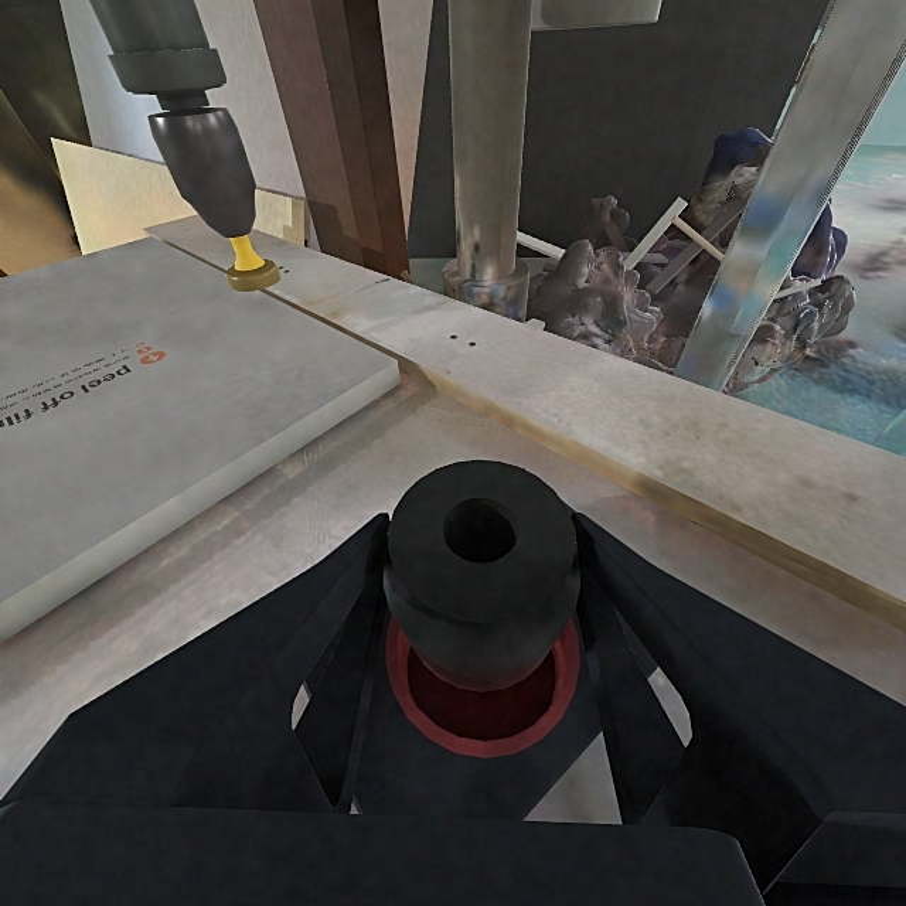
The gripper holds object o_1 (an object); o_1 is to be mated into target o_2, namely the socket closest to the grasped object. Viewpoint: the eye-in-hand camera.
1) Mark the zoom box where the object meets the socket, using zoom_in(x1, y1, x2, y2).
zoom_in(260, 460, 660, 860)
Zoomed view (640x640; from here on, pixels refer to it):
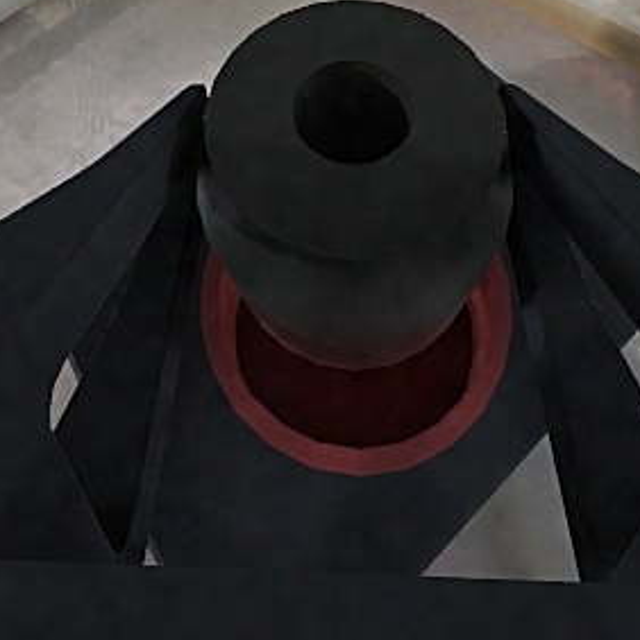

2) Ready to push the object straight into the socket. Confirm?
Not yet. Shift the object 0.6 mm right and 9.1 mm towards the camera. Then slide it straight in.

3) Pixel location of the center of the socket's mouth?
(353, 283)

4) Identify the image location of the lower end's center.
(351, 234)

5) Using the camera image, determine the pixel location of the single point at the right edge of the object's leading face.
(473, 239)

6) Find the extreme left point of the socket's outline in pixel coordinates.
(220, 276)

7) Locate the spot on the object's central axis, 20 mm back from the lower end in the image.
(351, 188)

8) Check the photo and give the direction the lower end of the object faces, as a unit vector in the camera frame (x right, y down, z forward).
[0.05, 0.69, 0.72]

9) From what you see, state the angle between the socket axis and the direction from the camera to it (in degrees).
19

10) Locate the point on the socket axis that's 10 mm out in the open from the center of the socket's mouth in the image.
(354, 263)

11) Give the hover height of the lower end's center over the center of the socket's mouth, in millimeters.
1.1

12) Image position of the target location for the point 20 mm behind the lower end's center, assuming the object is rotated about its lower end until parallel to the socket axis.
(351, 188)

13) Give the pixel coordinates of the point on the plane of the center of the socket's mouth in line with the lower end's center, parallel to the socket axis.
(351, 236)
